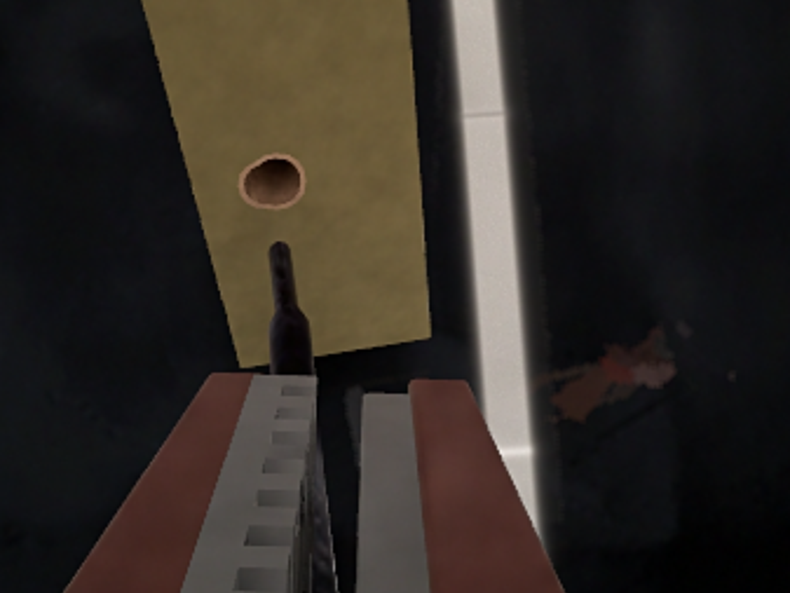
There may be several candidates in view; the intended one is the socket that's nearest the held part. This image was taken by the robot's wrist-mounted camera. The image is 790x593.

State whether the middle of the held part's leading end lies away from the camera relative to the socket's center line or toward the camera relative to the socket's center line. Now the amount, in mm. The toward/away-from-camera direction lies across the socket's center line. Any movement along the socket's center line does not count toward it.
Away, 6.1 mm
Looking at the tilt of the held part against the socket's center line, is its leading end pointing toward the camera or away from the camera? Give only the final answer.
Away
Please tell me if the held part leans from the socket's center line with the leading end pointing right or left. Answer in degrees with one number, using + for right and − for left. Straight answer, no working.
-1
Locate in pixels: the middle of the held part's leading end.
(279, 251)
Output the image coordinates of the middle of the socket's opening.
(273, 182)
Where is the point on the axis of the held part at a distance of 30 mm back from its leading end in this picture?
(316, 522)
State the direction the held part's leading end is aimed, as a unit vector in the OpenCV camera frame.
[-0.18, -0.71, 0.69]
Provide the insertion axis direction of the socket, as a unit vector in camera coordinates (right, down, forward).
[-0.17, -0.73, 0.66]
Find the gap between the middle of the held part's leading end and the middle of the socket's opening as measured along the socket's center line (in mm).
2.5 mm
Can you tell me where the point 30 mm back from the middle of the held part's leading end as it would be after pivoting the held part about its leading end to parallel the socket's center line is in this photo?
(312, 531)
